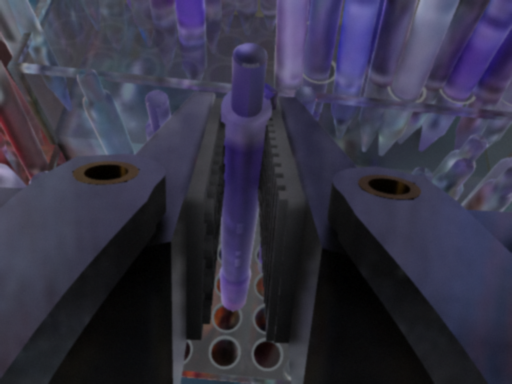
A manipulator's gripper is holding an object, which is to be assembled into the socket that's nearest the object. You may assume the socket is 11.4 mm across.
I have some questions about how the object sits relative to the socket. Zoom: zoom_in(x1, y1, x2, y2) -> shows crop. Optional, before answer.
zoom_in(180, 260, 280, 360)
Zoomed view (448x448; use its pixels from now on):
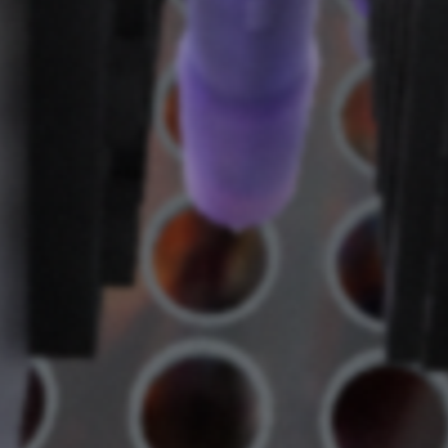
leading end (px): (237, 223)
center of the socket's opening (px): (210, 254)
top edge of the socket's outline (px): (212, 196)
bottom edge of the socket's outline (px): (208, 314)
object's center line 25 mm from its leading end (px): (242, 139)
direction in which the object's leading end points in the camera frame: [-0.06, 0.52, 0.85]
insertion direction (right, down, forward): [-0.06, 0.48, 0.87]
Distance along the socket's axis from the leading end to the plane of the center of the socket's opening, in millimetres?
Hard to tell when looking along the axis: about 0 to 9 mm. A look from the side would settle it.
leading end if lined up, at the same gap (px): (210, 246)
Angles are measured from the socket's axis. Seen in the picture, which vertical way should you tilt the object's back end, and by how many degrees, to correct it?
Down, 2°
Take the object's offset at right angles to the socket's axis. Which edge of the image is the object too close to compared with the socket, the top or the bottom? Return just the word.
top
